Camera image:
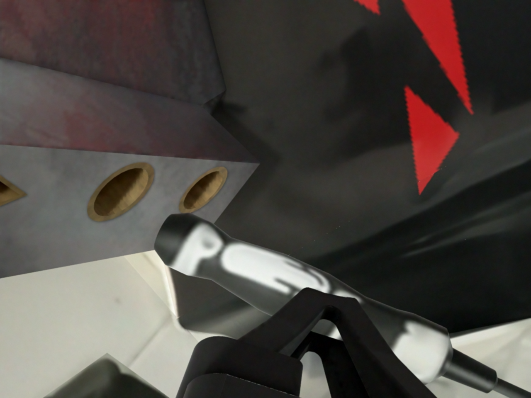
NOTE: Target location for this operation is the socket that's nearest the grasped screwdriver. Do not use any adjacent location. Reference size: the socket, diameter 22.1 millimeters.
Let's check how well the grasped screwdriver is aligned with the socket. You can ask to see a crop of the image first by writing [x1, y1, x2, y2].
[0, 68, 330, 398]
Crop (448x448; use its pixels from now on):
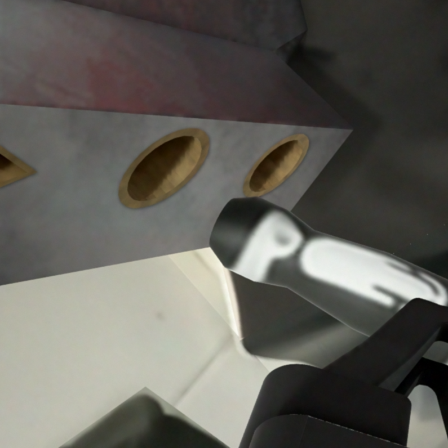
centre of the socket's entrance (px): [165, 169]
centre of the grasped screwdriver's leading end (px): [222, 223]
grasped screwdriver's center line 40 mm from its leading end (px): [364, 288]
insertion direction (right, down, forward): [-0.68, -0.67, 0.31]
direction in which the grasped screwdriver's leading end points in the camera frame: [-0.91, -0.40, 0.11]
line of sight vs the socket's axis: 61.3°
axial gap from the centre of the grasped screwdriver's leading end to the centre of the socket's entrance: 18.4 mm
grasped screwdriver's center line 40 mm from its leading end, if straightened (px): [326, 337]
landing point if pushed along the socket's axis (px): [179, 175]

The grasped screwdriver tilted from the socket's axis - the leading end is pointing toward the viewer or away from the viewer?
toward

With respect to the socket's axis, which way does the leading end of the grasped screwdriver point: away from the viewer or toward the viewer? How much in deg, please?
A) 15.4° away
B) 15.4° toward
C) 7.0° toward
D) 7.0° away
C

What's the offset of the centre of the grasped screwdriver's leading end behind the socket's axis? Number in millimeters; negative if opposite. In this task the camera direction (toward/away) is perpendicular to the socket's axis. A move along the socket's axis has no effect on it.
+7.5

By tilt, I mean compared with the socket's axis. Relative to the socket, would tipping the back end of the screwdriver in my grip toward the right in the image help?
No

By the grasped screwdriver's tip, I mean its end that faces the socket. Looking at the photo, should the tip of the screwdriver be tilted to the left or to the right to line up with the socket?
To the right.

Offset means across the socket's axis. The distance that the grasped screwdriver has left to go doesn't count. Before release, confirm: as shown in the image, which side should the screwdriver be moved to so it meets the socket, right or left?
Left

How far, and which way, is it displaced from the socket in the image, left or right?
1.6 mm right
